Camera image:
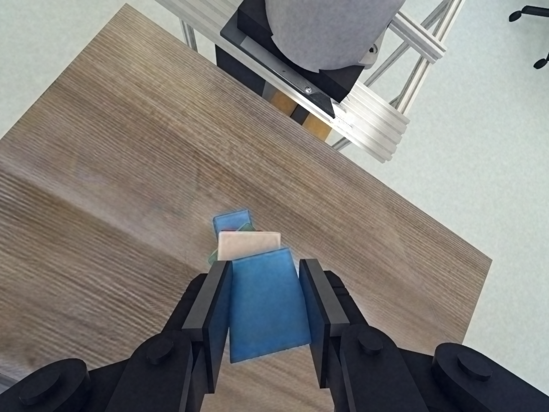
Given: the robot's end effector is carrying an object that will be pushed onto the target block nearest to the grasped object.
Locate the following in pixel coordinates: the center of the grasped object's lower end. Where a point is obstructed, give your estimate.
(265, 283)

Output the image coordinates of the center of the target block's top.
(249, 262)

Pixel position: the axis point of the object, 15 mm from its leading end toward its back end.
(265, 295)

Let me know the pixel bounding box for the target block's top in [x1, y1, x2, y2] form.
[215, 231, 281, 294]

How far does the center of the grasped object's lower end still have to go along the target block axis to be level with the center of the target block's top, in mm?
Unclear when looking along the axis: probably 0 to 9 mm. A look from the side would settle it.

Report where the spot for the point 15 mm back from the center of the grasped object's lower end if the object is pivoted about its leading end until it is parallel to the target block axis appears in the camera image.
(271, 294)

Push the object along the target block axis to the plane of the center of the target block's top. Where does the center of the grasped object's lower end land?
(263, 281)

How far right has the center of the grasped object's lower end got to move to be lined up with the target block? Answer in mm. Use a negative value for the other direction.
-7

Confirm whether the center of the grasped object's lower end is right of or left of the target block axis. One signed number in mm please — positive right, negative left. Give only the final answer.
+7

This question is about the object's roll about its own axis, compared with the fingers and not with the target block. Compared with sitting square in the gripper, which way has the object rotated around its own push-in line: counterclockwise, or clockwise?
It has rotated counterclockwise, by 12 degrees.

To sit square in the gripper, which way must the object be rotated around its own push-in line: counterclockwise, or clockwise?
It must be rotated clockwise, by 12 degrees.

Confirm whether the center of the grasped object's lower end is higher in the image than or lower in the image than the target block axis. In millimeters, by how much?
lower, 9 mm

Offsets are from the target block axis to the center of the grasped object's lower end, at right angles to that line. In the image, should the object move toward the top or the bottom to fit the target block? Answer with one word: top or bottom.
top

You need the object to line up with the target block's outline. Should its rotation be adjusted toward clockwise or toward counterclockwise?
It should be adjusted toward clockwise.

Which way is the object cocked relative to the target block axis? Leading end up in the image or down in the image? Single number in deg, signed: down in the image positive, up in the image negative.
0

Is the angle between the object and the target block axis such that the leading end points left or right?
right

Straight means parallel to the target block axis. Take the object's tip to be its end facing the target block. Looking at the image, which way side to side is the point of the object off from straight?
Right
